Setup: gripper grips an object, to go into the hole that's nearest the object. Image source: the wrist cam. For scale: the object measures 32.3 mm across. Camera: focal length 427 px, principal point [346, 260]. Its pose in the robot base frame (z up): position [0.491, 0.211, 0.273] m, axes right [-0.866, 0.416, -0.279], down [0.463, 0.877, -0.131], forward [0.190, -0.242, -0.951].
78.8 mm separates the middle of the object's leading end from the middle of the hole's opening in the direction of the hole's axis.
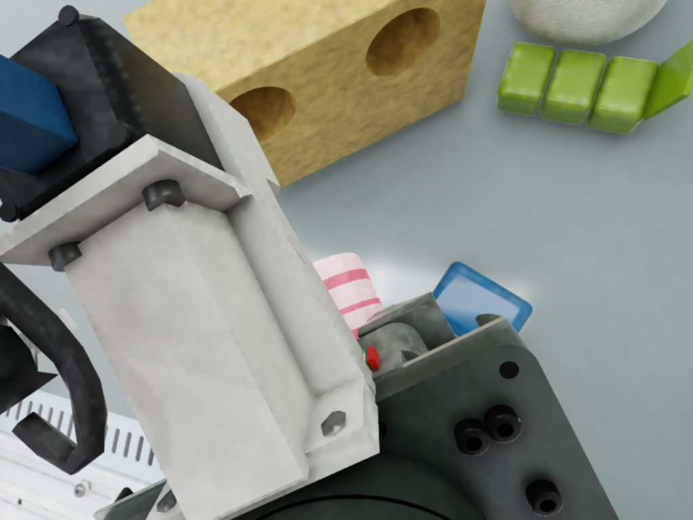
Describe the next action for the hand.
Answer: It's lined up and straight, so guide it straight in.
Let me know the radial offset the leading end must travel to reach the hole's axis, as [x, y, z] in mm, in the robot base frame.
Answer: [-2.1, 0.0, 1.2]
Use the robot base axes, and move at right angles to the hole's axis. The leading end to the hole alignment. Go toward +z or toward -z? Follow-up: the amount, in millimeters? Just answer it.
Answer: +z, 1 mm
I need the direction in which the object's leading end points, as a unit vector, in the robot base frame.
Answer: [-0.01, -1.00, -0.02]
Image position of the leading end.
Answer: [323, 268]
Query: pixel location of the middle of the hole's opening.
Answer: [258, 117]
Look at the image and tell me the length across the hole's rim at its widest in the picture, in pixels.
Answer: 82 px
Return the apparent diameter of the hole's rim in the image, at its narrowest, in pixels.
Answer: 51 px
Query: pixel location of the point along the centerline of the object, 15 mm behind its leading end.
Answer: [337, 300]
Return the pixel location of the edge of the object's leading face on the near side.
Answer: [318, 258]
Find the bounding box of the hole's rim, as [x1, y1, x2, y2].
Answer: [218, 86, 296, 143]
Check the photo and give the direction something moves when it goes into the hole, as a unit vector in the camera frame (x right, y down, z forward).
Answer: [-0.42, -0.88, 0.24]
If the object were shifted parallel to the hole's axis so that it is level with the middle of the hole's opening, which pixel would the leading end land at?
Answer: [255, 120]
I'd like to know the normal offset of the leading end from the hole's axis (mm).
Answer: 2 mm
